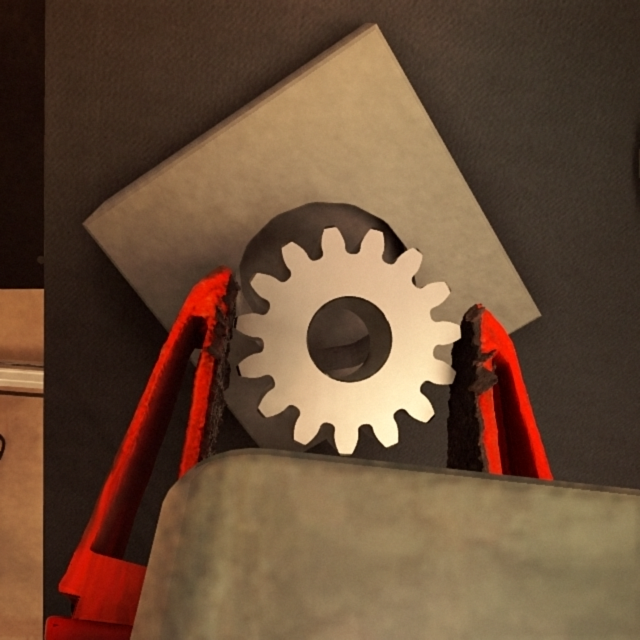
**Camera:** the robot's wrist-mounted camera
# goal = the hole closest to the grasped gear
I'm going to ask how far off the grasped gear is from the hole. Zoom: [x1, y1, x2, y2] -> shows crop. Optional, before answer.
[130, 140, 490, 500]
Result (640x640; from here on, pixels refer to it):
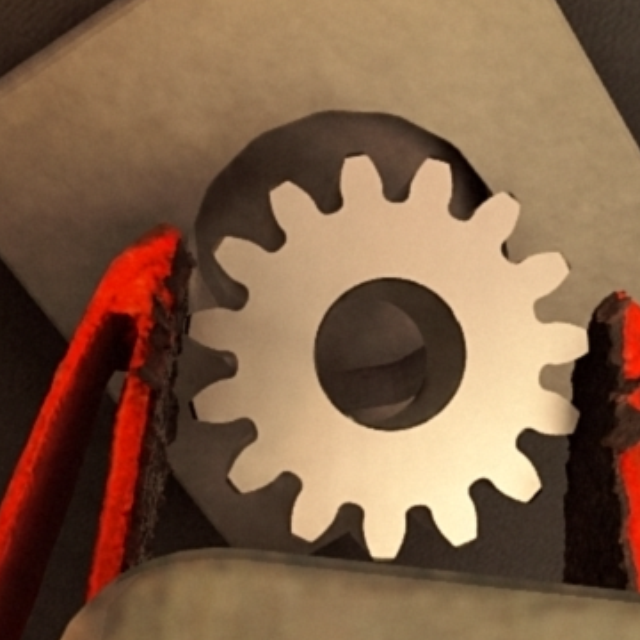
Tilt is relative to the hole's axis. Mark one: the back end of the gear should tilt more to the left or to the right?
left
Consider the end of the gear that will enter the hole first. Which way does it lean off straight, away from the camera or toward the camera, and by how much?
Away from the camera, 25°
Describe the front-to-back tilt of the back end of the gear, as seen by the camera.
Leaning toward the camera
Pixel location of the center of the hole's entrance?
(348, 267)
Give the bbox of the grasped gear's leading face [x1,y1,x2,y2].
[190, 189, 533, 535]
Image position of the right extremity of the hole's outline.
(507, 246)
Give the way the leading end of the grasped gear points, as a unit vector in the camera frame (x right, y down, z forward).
[-0.09, 0.05, 0.99]
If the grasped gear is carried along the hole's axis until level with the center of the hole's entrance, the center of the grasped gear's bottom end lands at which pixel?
(351, 263)
